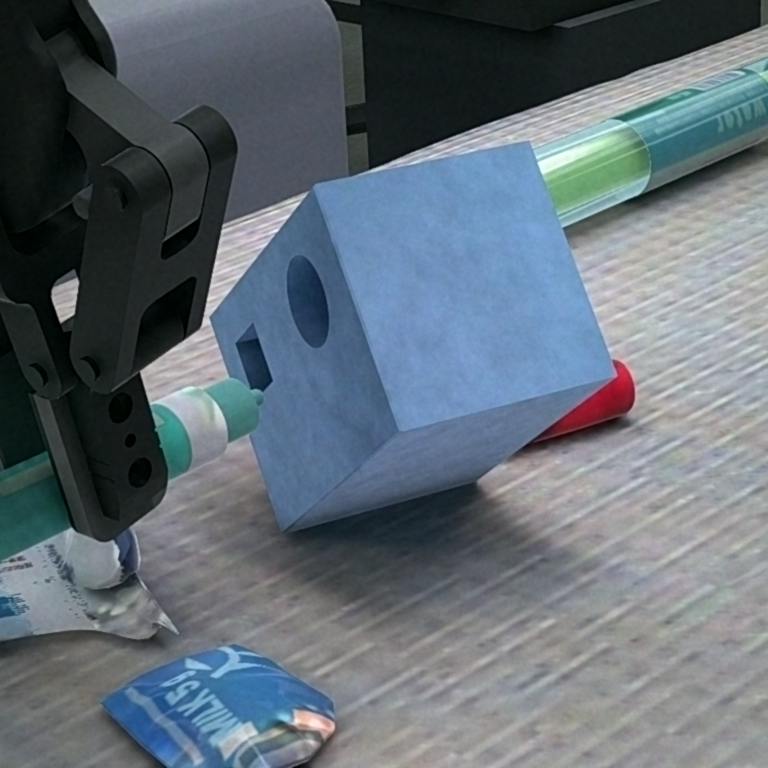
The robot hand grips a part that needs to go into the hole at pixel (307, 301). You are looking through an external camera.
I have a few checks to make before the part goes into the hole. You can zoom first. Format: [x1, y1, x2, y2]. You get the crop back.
[60, 210, 430, 580]
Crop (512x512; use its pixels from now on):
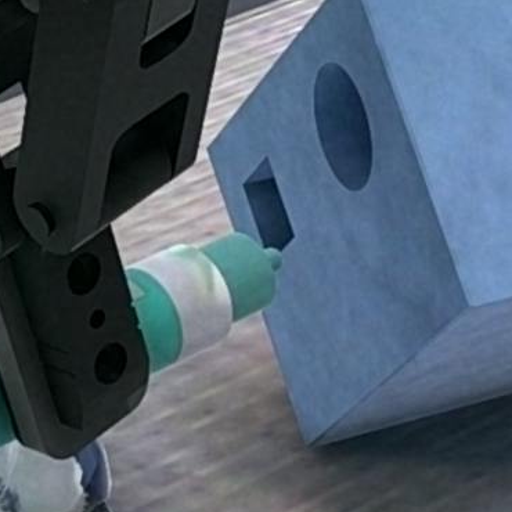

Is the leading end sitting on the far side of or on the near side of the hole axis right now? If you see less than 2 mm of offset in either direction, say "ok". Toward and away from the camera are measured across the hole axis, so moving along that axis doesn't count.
near side

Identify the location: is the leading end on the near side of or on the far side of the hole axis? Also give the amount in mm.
4 mm to the near side

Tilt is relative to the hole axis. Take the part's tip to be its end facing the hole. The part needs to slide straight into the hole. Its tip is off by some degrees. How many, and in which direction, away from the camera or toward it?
18 degrees, away from the camera.

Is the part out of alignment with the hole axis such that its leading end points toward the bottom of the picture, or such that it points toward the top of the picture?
up

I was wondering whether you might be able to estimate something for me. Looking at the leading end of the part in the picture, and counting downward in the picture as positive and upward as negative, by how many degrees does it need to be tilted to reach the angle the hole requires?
+8°

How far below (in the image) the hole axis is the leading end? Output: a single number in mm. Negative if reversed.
18

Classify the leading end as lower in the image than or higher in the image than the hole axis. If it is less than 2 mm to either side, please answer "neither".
lower

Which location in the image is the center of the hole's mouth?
(342, 126)

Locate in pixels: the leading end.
(279, 256)

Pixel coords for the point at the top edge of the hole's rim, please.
(327, 62)

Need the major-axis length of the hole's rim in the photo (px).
132

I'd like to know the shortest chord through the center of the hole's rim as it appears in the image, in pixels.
52

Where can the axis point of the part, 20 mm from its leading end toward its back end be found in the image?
(191, 297)

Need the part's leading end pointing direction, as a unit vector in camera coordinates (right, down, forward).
[0.67, -0.32, 0.67]

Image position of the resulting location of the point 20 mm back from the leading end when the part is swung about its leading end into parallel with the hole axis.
(167, 283)

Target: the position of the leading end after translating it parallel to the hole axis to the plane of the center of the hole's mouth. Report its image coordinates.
(377, 232)

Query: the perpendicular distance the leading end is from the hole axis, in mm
19

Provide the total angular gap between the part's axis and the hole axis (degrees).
20
